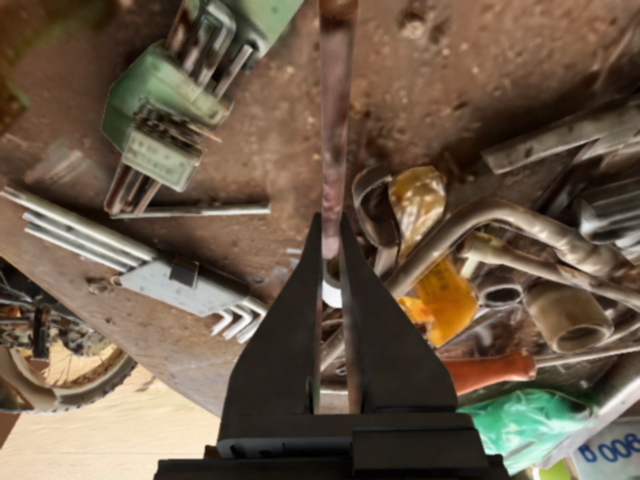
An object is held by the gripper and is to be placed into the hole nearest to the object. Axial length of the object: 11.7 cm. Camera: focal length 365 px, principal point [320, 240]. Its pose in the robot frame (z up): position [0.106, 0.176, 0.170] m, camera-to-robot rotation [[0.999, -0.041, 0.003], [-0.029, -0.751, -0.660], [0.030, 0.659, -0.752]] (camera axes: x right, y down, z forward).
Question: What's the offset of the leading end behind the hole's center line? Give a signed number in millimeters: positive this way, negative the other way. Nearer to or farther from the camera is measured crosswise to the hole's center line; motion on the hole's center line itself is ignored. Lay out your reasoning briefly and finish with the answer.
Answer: Leading end at [329, 253], hole at [342, 266]
Gap along the axis ≈ 4.8 mm
Pushed straight in, it lands at [329, 256]
Its miss has a component of 8.8 px away from the viewer
Scale that way ≈ 1.98 px/mm
Offset = 8.8 / 1.98 = 4.4 mm
So: +4.4
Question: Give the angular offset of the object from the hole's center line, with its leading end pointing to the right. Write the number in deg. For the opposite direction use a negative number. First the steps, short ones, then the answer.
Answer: Leading end at [329, 253]
50 mm back along its center line: [331, 197]
If it were straight, that would be at [331, 206]
The difference has a component of 0.9 px to the left
At about 2.89 px/mm, that's 0.9 / 2.89 = 0.3 mm
Its rear end leans asin(0.3 / 50) = 0° that way
So: 0
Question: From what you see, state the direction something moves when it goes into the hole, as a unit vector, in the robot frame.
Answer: [0.00, -0.88, -0.47]
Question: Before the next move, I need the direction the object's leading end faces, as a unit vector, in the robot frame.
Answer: [0.00, -0.92, -0.40]
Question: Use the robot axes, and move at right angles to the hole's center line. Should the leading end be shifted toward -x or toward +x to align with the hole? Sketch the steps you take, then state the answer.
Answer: Move to the right ≈ 6.9 mm, along [0.99, -0.07, 0.13]
Move away from the viewer ≈ -4.5 mm, along [0.15, 0.46, -0.87]
x: 6.9 × 0.99 + -4.5 × 0.15 = 6.2 mm
So: +x
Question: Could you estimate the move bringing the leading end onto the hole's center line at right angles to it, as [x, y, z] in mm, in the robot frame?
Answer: [6.1, -2.5, 4.8]
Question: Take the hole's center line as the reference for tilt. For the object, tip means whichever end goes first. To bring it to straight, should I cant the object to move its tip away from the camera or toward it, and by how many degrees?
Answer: Tip away from the camera, 4°
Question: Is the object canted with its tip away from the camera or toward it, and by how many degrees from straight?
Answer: Tip toward the camera, 4°
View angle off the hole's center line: 17°
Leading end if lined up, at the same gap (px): [343, 263]
